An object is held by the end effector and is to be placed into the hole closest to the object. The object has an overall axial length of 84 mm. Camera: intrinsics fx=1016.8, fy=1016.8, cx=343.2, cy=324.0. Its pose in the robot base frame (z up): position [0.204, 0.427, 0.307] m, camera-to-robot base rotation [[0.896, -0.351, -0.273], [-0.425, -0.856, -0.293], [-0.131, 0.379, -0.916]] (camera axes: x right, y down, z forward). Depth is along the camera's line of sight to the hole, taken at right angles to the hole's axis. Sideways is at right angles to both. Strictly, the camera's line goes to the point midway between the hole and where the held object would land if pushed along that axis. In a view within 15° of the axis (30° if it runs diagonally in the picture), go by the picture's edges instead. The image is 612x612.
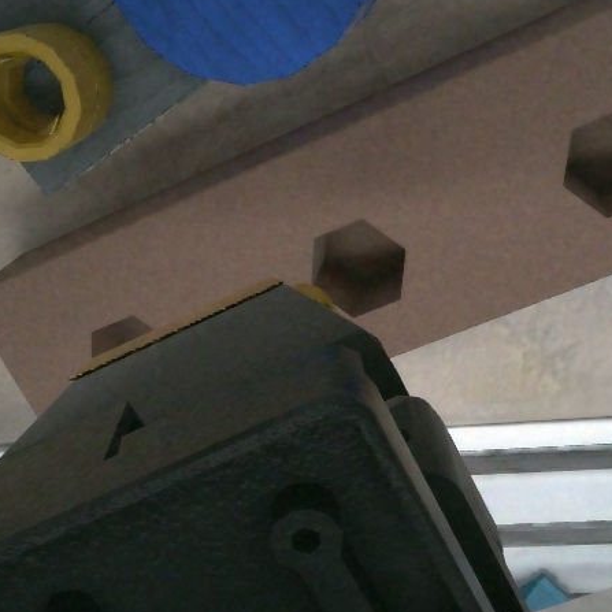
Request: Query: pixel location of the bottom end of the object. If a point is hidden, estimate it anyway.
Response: [303, 309]
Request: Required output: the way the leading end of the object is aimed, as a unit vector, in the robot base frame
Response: [-0.08, 0.10, -0.99]
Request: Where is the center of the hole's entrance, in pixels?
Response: [357, 269]
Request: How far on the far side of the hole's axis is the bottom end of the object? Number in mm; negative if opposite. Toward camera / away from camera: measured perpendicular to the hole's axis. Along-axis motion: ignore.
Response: -2.8
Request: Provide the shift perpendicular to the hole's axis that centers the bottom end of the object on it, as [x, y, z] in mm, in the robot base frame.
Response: [4.2, -8.5, 0.0]
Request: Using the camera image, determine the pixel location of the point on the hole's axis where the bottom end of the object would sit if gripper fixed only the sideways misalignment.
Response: [334, 334]
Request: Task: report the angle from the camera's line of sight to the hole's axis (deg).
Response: 20
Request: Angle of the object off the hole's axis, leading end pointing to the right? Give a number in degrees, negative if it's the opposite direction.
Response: -8
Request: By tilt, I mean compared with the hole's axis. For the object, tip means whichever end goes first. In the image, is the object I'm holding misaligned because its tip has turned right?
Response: No
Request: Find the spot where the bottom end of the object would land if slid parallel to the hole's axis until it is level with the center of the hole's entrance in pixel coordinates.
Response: [331, 248]
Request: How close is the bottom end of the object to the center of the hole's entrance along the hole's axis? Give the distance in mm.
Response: 46.5 mm
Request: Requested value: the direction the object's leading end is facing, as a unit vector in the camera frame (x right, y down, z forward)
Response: [0.01, -0.43, 0.90]
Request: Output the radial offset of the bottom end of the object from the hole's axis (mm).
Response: 9.4
